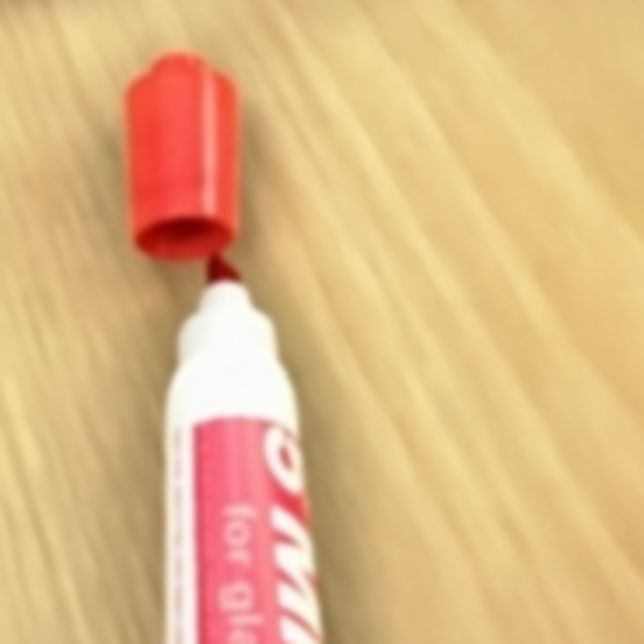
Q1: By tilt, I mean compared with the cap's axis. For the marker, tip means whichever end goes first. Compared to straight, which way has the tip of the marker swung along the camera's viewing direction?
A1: Away from the camera
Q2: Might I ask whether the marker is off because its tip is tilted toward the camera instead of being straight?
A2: No
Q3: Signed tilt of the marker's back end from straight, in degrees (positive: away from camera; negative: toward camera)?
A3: -15.6°
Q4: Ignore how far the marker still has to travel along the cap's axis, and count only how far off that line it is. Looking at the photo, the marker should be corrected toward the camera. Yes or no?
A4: Yes
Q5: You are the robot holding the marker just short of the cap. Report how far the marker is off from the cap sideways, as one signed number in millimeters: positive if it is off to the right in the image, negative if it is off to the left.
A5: +4.8 mm
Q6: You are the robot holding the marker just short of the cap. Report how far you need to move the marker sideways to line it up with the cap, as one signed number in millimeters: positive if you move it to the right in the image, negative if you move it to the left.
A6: -4.8 mm
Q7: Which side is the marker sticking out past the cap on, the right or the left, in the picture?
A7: right
